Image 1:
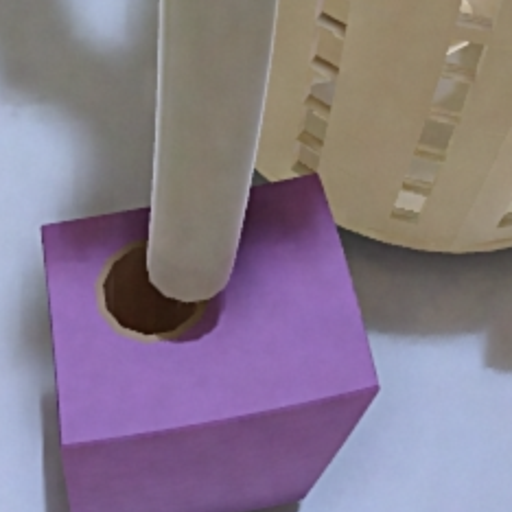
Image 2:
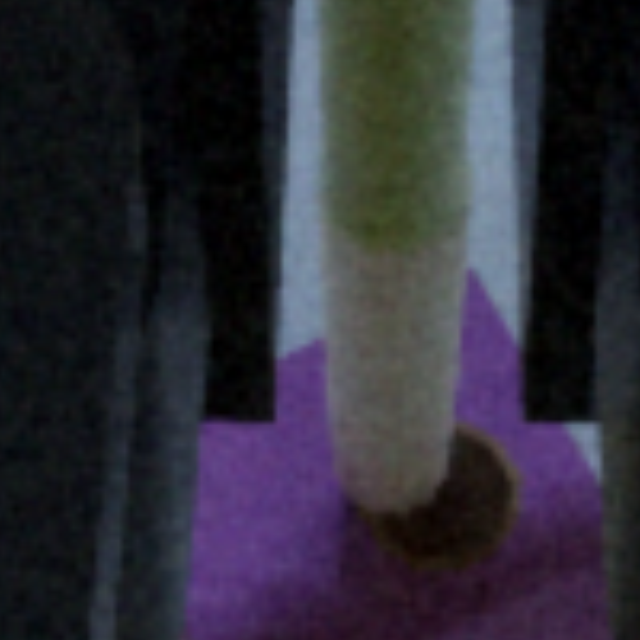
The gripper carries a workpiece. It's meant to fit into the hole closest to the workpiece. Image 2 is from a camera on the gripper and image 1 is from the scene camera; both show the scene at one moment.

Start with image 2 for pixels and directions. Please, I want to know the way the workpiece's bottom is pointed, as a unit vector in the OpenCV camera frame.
[-0.01, 0.22, 0.98]
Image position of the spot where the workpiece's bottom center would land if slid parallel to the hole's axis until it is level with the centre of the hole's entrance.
(390, 490)
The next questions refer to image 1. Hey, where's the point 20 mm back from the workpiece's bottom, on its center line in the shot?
(211, 100)
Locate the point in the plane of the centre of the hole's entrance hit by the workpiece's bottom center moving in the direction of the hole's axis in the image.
(185, 300)
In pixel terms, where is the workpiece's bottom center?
(187, 276)
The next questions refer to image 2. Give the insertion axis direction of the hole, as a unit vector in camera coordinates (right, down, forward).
[-0.01, 0.38, 0.92]
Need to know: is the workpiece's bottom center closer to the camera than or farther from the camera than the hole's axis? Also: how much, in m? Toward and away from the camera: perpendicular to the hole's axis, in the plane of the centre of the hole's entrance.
farther, 0.0002 m
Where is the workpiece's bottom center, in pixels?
(390, 463)
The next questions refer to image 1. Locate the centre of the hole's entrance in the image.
(152, 288)
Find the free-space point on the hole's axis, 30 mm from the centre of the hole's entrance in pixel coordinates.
(154, 71)
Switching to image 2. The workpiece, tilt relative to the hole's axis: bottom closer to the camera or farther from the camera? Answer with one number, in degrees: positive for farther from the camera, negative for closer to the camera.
+10
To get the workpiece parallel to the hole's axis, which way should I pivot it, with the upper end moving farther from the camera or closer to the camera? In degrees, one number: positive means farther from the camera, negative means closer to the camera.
+10
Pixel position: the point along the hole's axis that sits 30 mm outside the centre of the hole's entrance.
(448, 301)
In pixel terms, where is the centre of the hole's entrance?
(440, 494)
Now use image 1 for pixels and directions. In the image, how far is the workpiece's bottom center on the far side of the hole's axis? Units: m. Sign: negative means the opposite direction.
-0.0011
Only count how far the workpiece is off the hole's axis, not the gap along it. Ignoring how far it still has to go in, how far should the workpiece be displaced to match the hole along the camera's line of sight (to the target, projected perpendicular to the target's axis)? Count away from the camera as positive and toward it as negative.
+1.1 mm
